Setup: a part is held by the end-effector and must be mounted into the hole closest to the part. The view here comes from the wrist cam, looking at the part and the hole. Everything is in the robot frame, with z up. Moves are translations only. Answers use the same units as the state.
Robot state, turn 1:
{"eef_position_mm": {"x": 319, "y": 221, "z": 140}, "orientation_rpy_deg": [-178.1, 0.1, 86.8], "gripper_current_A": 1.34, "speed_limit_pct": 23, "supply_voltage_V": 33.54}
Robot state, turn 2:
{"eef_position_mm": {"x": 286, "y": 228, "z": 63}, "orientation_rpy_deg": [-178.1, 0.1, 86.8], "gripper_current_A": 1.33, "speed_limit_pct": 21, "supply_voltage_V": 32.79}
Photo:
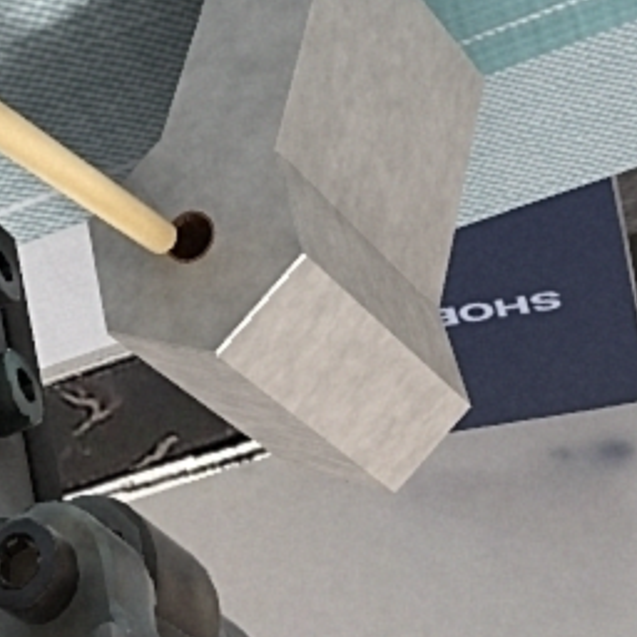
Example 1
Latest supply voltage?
32.79 V
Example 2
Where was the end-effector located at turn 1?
{"x": 319, "y": 221, "z": 140}
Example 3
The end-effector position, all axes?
{"x": 286, "y": 228, "z": 63}
